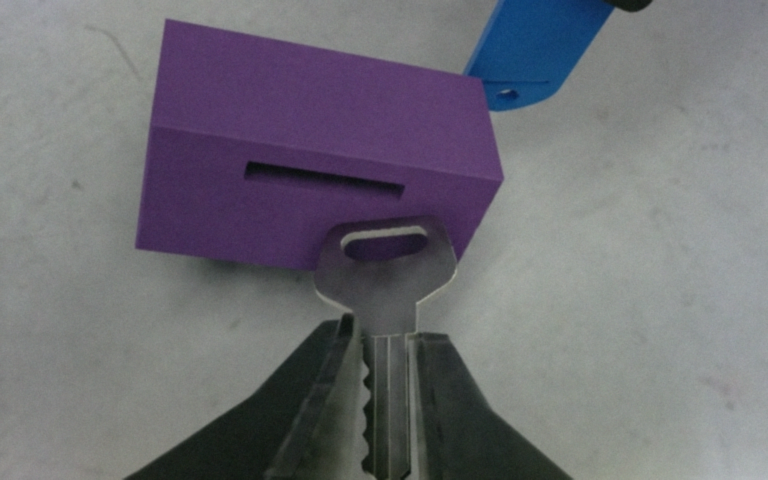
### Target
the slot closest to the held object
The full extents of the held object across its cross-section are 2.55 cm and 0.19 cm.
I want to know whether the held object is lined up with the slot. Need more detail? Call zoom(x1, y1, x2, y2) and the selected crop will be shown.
zoom(160, 60, 580, 480)
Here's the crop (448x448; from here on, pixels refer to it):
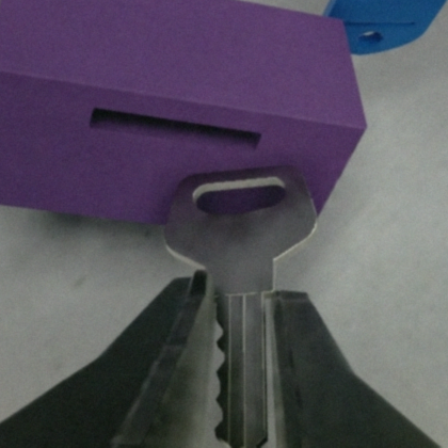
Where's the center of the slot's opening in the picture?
(176, 130)
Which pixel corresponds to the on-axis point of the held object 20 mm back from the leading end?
(240, 269)
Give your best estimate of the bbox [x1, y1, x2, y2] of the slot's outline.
[88, 107, 262, 152]
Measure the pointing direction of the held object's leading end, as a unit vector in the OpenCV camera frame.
[0.00, -0.78, 0.62]
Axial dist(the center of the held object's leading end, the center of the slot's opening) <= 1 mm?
Yes
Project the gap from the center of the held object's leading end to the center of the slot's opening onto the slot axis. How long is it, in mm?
1.0 mm
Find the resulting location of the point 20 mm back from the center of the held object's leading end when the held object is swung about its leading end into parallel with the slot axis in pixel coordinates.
(249, 266)
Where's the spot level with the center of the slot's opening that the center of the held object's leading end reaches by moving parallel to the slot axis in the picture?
(240, 168)
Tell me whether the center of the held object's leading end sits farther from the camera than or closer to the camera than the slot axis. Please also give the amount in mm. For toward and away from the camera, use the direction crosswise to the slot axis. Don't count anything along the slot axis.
10.2 mm farther
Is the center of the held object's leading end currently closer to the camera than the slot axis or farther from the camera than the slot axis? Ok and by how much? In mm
10.2 mm farther
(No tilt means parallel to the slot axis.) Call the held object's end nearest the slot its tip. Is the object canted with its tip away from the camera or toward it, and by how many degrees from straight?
Tip toward the camera, 2°
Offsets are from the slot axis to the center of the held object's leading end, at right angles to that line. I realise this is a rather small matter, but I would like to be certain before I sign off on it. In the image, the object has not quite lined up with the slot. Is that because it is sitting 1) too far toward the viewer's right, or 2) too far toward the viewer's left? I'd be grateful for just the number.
1
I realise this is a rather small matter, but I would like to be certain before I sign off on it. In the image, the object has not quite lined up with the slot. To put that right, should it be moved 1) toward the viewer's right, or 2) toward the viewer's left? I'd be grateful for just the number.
2
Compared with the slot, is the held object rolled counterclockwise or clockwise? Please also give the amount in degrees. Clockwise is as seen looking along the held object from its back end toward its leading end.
25° counterclockwise
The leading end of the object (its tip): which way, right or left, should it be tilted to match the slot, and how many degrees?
Left, 4°
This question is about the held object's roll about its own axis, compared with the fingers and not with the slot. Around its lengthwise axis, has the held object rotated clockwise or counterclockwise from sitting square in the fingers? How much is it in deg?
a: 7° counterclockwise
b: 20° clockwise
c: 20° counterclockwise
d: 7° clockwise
a
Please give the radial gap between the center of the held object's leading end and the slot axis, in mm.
14.4
